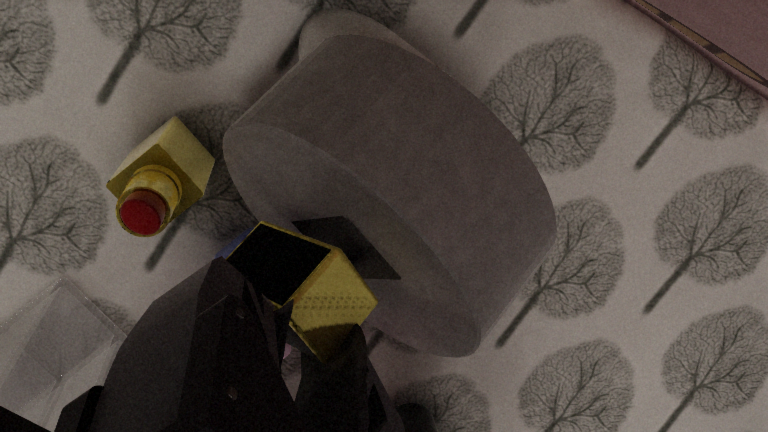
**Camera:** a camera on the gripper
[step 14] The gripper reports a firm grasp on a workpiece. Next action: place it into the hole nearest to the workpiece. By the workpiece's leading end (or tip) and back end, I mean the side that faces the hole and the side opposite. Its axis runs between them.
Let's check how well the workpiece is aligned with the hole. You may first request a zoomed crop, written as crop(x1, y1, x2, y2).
crop(260, 150, 490, 380)
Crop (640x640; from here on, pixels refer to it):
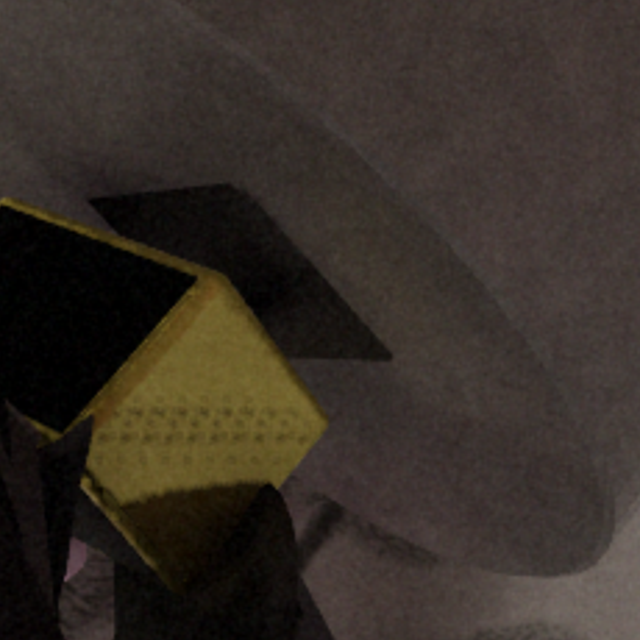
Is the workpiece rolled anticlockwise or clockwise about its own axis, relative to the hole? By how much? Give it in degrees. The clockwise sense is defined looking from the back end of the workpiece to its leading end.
Clockwise, 19 degrees
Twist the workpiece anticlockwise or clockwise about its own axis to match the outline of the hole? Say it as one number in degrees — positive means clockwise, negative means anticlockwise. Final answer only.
-19
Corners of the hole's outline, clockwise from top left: (85, 199), (238, 181), (398, 361), (229, 355)
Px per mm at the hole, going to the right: 10.5
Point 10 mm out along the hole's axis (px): (166, 351)
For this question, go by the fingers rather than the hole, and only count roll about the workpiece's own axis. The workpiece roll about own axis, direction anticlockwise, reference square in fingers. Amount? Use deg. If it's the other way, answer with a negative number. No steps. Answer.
-10
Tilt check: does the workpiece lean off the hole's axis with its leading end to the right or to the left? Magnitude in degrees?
Left, 1 degree
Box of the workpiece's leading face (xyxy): [9, 189, 339, 422]
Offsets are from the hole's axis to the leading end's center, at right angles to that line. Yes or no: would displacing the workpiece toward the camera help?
No
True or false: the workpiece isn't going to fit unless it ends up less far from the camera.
False
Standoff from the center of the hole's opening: 7.0 mm
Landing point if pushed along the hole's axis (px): (217, 249)
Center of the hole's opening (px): (233, 275)
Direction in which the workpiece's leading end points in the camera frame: [0.61, -0.71, 0.35]
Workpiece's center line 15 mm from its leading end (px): (64, 422)
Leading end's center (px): (169, 302)
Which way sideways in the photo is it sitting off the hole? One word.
left
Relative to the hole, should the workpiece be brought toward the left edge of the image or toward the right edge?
It should be brought toward the right edge.
